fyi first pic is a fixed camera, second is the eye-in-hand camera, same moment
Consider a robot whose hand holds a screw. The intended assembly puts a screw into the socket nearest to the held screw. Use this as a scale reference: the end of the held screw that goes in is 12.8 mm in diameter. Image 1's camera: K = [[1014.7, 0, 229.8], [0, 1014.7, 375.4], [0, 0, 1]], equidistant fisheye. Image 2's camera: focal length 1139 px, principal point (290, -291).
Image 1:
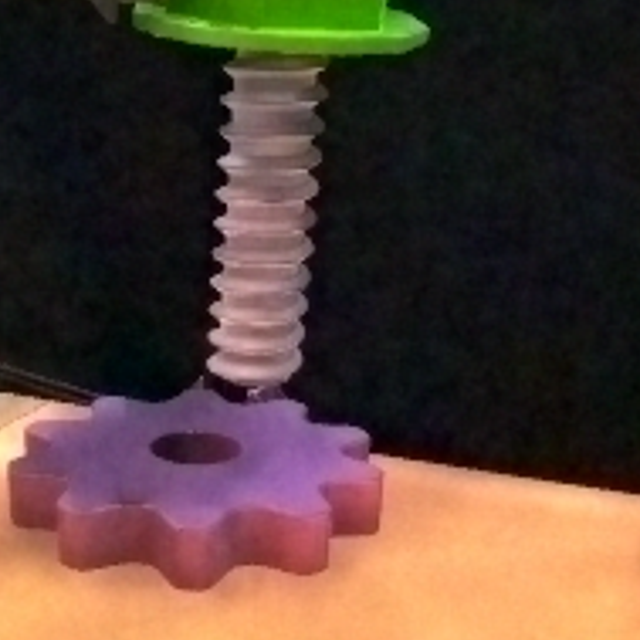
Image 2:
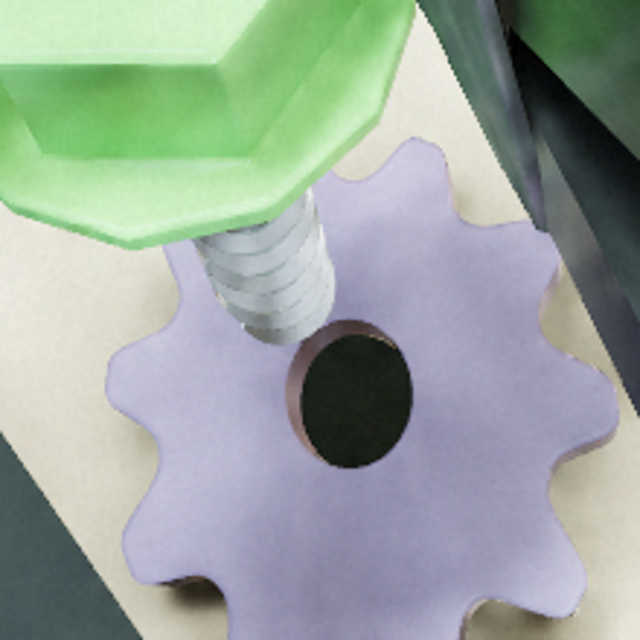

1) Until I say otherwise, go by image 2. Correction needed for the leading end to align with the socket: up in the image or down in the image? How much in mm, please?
down, 7 mm
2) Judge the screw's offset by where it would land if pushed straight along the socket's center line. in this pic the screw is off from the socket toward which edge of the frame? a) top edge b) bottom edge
a
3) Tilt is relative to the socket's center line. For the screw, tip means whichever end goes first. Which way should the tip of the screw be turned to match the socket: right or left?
Right
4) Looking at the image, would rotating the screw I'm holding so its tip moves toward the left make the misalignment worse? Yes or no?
Yes
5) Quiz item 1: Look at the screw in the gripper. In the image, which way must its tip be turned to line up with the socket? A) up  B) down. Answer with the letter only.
A
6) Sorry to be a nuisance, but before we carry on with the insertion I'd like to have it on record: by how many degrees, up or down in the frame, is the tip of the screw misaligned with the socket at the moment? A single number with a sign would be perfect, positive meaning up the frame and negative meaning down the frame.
-12°
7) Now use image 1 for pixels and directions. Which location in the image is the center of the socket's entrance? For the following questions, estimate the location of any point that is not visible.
(196, 446)
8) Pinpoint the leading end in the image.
(247, 373)
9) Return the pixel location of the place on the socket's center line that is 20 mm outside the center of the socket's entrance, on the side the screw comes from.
(199, 311)
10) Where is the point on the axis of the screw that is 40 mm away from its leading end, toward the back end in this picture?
(268, 79)
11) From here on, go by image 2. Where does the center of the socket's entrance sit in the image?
(348, 391)
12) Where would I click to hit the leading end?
(282, 288)
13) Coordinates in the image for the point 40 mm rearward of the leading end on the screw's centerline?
(205, 66)
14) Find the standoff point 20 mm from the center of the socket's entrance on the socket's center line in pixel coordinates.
(312, 360)
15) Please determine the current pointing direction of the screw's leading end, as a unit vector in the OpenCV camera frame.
[0.14, 0.75, 0.64]
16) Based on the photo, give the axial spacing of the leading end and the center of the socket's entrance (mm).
13 mm
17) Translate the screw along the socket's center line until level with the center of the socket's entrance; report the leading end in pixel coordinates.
(306, 313)
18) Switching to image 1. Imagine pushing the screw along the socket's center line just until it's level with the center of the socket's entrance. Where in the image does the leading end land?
(244, 461)
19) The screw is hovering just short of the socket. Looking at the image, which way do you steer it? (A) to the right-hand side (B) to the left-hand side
B
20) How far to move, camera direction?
5 mm away from the camera.
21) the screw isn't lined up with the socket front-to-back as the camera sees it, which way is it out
forward, toward the camera
